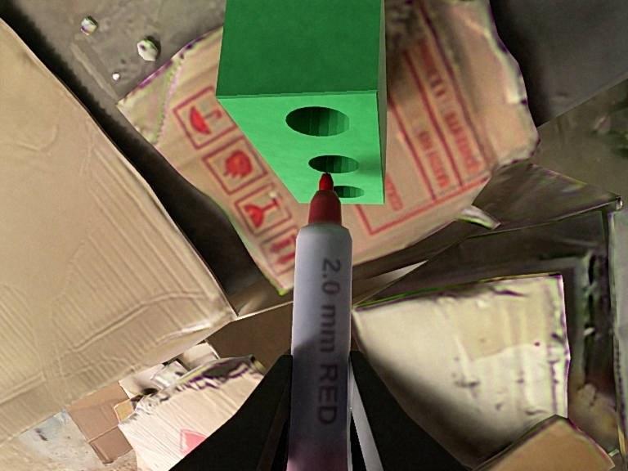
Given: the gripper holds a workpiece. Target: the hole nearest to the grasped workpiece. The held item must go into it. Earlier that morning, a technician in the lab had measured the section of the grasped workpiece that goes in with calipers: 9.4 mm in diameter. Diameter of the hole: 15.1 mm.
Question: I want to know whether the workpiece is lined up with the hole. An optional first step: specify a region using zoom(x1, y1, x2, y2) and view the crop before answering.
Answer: zoom(250, 140, 410, 300)
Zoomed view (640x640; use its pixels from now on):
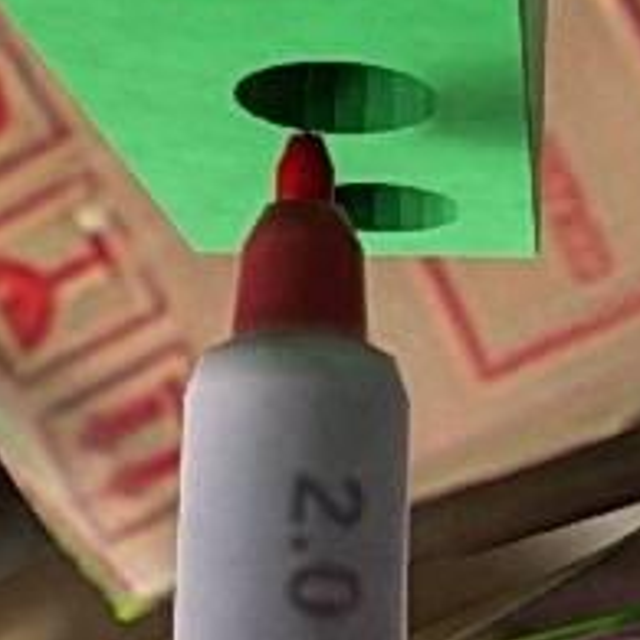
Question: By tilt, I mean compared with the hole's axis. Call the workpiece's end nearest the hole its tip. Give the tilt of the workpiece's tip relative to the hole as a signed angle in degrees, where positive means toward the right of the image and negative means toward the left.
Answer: -2°
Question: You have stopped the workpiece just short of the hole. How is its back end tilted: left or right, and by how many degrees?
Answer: Right, 2°
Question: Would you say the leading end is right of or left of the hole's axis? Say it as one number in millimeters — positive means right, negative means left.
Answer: -2.0
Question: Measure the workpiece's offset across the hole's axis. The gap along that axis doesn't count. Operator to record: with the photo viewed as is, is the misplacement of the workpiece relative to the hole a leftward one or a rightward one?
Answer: Leftward
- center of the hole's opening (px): [336, 99]
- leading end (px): [306, 131]
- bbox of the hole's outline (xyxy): [233, 60, 439, 134]
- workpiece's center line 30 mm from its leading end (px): [293, 539]
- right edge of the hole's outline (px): [440, 105]
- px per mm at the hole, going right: 13.6
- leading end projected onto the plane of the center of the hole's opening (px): [308, 98]
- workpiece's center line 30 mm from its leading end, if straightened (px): [281, 538]
